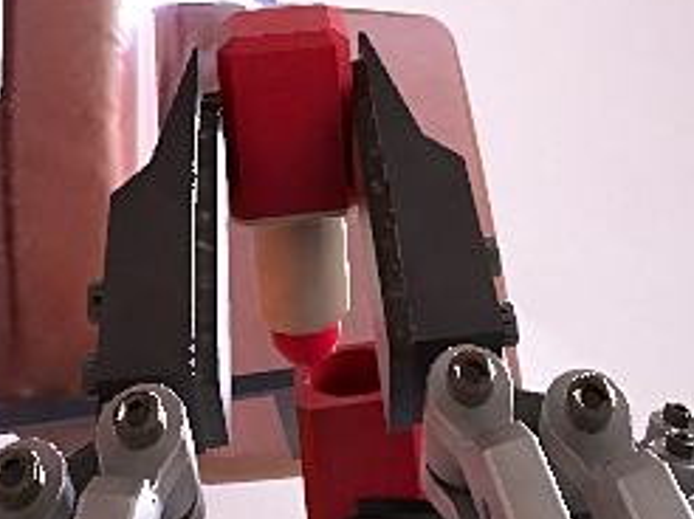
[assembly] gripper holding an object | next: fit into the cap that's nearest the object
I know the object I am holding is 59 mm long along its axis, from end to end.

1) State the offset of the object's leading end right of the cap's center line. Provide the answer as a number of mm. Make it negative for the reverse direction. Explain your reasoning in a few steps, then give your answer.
Leading end at (308, 357), cap at (355, 371)
Gap along the axis ≈ 3.3 mm
Pushed straight in, it lands at (310, 377)
Its miss has a component of 45.4 px left
Scale that way ≈ 5.93 px/mm
Offset = 45.4 / 5.93 = 7.7 mm
So: -7.7

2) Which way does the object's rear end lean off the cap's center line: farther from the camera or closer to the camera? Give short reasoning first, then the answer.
If it were straight, the object would be seen about 65° from end-on
It's seen about 57° from end-on
Its rear end leans 65 - 57 = 8° closer to the camera, so its leading end points farther from the camera
So: closer

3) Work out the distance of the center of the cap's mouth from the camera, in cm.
20.0 cm

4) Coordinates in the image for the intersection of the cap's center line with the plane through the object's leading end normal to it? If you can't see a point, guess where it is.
(353, 352)

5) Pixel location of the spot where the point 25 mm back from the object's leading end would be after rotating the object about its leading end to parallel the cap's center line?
(294, 211)
